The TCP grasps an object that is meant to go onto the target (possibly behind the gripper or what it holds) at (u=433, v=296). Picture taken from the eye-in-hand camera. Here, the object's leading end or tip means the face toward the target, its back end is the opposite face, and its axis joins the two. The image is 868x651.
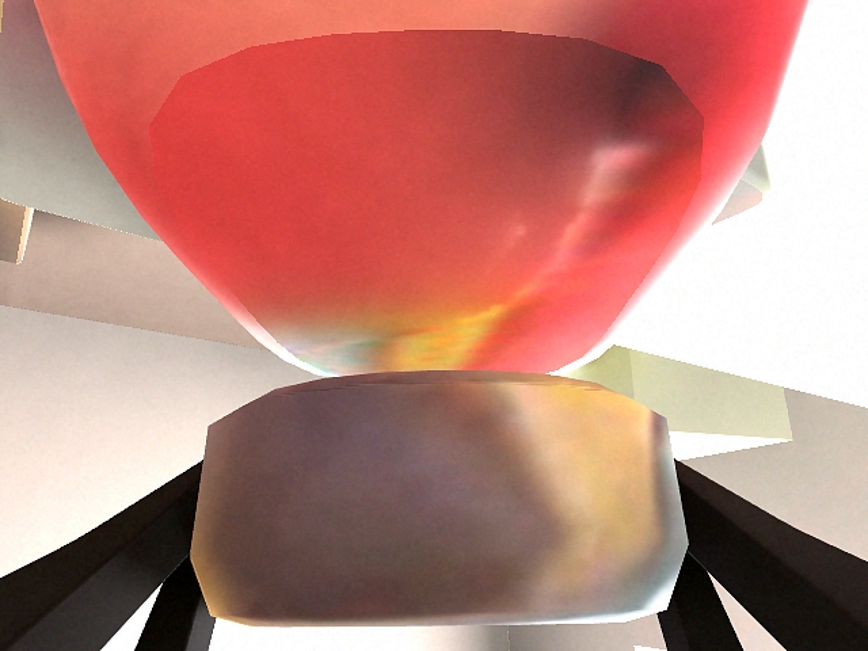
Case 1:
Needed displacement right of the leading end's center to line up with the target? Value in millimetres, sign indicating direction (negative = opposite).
-0.2
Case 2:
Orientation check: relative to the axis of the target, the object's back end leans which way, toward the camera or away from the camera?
toward
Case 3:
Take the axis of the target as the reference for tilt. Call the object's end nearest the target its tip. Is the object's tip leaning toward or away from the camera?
It's leaning away from the camera.
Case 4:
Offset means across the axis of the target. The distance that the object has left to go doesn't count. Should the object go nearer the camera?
Yes
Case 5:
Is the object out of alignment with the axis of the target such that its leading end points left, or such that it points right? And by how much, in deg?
1° left
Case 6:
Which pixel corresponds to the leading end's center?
(433, 469)
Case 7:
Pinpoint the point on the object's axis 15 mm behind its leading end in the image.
(434, 545)
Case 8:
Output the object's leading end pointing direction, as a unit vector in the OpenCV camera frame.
[-0.01, -0.91, 0.42]
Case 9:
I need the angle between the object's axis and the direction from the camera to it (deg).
78
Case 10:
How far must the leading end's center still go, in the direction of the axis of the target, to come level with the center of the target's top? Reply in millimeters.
27.0 mm
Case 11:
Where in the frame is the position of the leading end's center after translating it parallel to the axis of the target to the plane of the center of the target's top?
(434, 346)
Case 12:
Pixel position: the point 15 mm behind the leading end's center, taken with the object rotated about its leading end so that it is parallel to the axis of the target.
(433, 546)
